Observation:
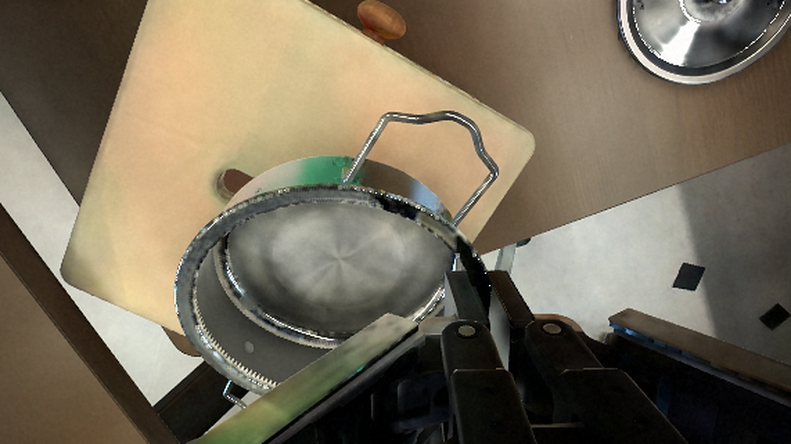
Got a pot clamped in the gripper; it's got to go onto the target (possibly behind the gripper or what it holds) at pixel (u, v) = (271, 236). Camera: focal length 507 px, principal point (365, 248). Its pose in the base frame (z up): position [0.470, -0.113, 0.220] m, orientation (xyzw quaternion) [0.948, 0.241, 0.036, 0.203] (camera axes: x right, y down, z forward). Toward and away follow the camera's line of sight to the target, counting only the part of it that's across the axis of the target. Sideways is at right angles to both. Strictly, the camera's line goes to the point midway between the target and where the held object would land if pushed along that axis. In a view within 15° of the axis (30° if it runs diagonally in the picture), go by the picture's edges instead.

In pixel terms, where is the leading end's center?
(339, 257)
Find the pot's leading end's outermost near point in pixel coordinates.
(383, 162)
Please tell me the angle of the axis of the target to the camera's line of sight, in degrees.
25 degrees
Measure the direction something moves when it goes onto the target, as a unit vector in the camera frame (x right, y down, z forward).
[0.03, -0.40, 0.92]
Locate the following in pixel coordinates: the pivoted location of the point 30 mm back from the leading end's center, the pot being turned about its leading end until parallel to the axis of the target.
(331, 298)
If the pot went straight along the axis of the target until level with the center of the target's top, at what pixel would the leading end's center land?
(343, 232)
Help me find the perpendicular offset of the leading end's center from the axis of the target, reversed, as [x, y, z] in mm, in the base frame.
[-25.5, -16.0, 0.0]
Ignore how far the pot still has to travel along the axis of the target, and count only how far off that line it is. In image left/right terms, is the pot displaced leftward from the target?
No
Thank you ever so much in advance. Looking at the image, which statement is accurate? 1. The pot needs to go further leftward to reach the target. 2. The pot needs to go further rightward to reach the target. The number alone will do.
1
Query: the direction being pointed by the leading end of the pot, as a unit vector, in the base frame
[-0.14, 0.22, -0.97]
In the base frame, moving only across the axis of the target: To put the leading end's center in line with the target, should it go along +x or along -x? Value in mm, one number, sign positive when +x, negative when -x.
-25.5
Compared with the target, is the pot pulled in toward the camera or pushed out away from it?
Pulled in
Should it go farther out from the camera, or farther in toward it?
Farther out from the camera, 12.6 mm.
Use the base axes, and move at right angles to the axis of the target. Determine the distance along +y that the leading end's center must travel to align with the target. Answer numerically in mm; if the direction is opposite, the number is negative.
-16.0
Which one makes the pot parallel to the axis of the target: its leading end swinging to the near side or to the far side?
far side
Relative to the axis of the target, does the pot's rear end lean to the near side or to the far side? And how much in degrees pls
far side, 14 degrees
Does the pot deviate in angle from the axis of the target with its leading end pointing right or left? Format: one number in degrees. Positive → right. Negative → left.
-7
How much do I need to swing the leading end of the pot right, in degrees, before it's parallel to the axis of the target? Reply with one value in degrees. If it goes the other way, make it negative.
7
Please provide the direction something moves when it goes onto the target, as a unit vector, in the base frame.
[0.00, 0.00, -1.00]
